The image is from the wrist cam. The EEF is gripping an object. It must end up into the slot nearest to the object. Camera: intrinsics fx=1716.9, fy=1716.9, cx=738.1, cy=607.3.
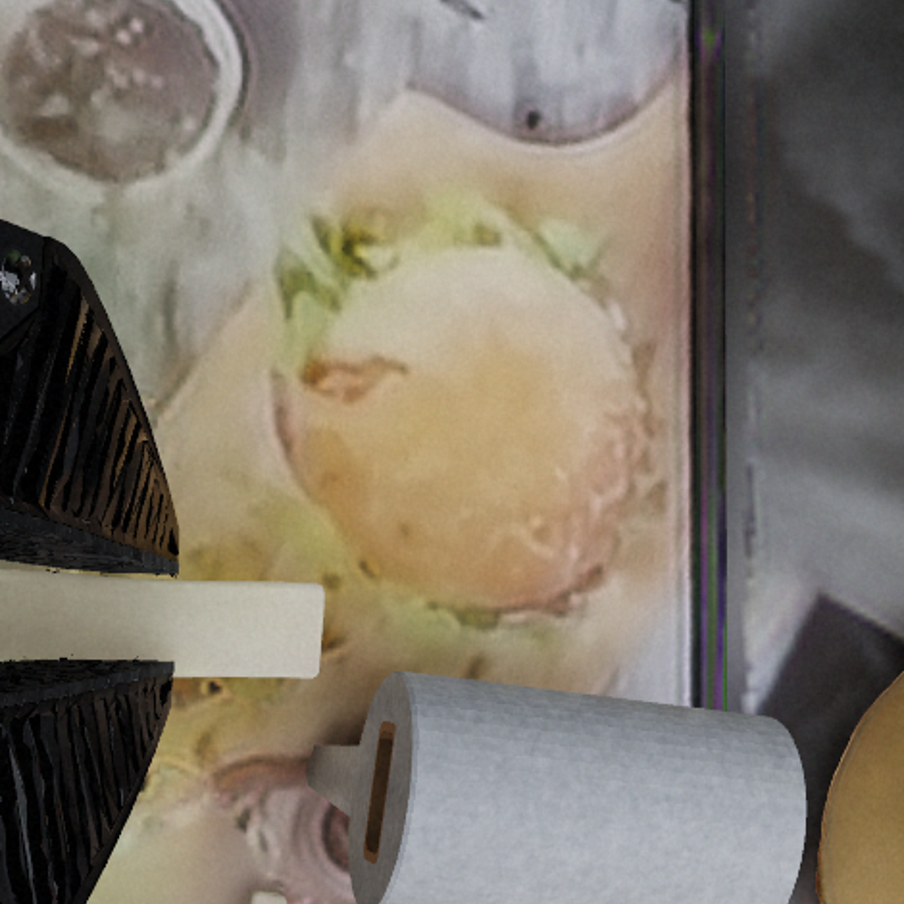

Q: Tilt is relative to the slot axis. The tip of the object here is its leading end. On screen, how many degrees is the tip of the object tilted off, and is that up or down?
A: 5°, up
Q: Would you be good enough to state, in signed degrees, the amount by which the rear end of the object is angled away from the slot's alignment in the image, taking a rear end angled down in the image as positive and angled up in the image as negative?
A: +5°
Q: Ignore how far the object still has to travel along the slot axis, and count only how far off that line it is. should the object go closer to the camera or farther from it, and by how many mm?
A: closer to the camera, 2.0 mm
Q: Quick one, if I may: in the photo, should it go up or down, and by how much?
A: Down, 18.6 mm
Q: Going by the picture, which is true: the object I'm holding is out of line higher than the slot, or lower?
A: higher
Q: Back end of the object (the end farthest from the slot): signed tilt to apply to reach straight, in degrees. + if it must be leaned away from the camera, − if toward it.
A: -2°
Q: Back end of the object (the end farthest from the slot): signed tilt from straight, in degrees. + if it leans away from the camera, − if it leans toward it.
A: 2°
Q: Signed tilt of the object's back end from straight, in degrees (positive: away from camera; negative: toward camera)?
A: +2°
